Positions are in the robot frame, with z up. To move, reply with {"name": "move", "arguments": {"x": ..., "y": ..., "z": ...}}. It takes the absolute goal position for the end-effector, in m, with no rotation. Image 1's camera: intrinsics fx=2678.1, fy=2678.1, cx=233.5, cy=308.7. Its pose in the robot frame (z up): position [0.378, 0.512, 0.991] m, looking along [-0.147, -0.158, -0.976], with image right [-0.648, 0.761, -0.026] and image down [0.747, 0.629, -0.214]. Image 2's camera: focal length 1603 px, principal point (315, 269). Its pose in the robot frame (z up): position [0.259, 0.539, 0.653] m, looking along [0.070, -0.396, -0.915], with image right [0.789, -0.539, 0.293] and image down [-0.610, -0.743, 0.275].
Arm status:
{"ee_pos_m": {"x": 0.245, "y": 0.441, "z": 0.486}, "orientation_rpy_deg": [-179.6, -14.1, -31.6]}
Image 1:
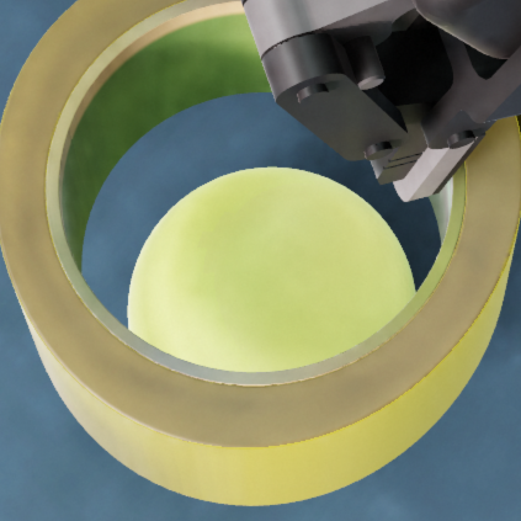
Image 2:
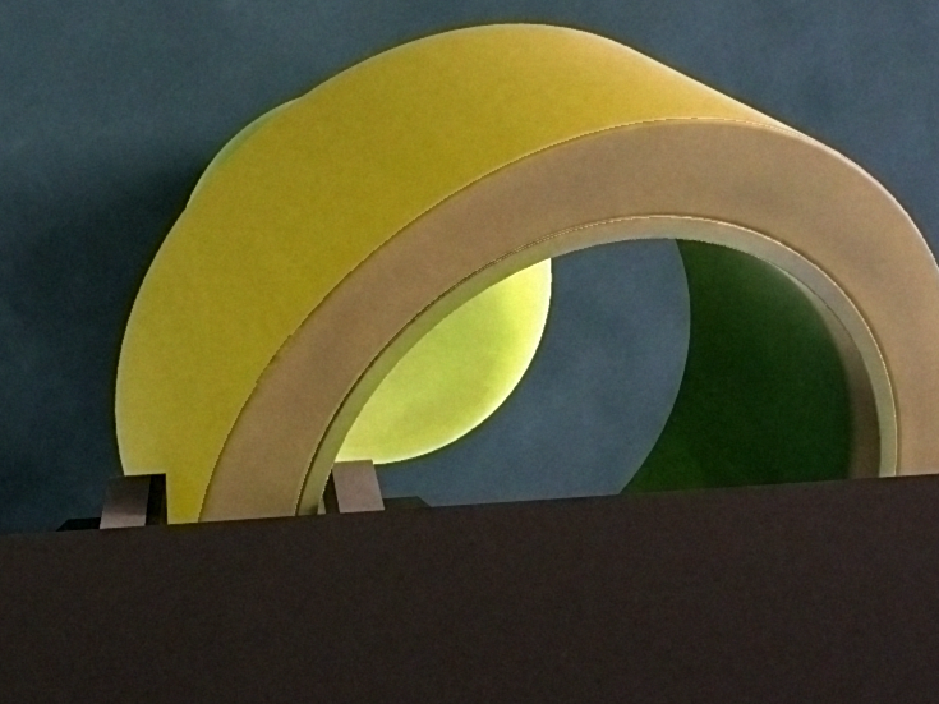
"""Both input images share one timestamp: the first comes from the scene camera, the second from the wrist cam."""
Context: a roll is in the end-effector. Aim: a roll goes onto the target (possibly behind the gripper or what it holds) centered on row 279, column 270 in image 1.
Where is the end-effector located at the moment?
{"x": 0.245, "y": 0.441, "z": 0.486}
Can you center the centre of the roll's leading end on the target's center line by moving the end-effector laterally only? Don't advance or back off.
{"name": "move", "arguments": {"x": 0.245, "y": 0.443, "z": 0.486}}
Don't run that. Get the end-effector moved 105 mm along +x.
{"name": "move", "arguments": {"x": 0.350, "y": 0.441, "z": 0.486}}
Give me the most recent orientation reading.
[-179.6, -14.1, -31.6]
